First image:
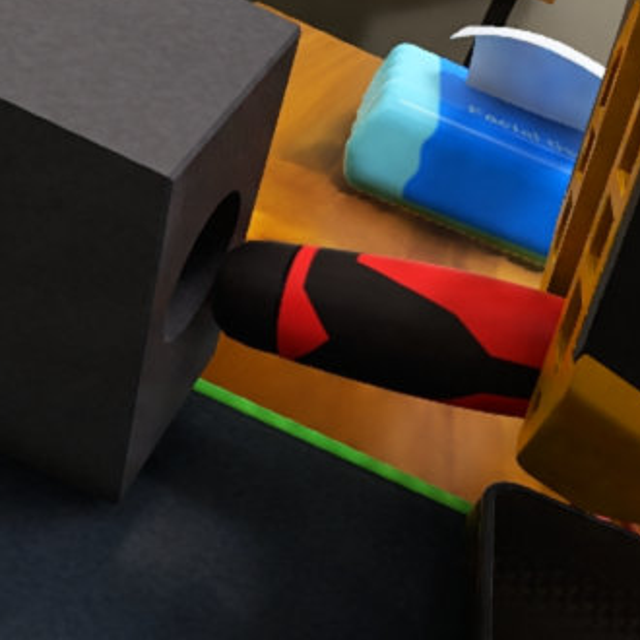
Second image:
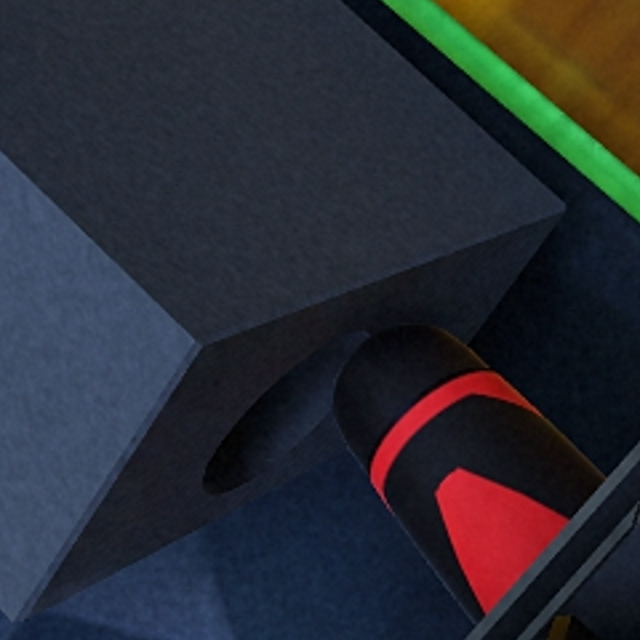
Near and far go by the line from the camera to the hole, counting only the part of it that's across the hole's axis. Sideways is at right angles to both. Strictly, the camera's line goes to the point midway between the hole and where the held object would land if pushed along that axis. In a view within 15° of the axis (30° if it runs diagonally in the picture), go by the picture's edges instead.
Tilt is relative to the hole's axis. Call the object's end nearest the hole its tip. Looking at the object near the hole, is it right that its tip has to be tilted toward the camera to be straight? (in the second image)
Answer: Yes

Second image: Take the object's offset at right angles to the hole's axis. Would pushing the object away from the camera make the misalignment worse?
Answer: Yes

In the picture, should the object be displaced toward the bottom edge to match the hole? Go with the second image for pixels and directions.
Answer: Yes

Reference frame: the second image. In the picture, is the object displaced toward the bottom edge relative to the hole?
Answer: No

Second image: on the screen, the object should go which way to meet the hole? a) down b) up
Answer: a

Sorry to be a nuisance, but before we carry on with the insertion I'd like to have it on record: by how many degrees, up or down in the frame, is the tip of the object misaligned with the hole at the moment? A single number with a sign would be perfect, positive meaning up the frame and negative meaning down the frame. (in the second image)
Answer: +5°

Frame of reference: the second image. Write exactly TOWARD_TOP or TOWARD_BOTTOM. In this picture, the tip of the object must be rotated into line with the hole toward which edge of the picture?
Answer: TOWARD_BOTTOM

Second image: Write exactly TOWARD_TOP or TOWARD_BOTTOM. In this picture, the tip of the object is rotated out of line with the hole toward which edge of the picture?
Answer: TOWARD_TOP
